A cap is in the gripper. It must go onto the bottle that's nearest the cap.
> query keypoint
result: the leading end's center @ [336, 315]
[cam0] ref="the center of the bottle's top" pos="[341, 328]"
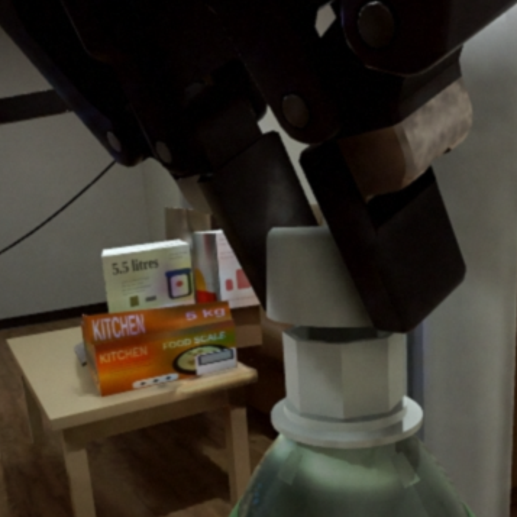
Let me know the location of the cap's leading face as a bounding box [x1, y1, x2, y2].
[266, 306, 409, 327]
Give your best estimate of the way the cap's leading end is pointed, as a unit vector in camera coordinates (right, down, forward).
[0.02, 0.98, 0.19]
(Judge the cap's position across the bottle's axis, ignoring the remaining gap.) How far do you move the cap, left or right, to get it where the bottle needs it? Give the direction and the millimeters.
0.9 mm right
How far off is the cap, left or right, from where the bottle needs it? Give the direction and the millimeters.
0.9 mm left
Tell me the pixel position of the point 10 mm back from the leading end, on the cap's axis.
[337, 269]
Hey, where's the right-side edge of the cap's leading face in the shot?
[409, 316]
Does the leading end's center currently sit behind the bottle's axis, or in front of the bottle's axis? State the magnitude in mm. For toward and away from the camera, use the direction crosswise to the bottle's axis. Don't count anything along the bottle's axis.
3.7 mm behind
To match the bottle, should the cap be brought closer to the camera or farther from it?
Closer
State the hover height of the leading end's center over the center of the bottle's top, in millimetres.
2.0
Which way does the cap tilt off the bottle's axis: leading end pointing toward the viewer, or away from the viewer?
Toward
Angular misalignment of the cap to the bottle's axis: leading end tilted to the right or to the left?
Left
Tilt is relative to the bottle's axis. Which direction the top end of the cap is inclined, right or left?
It is inclined to the right.
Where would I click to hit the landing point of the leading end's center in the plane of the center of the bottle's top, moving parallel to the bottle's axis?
[336, 324]
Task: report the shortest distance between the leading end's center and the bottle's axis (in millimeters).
3.8
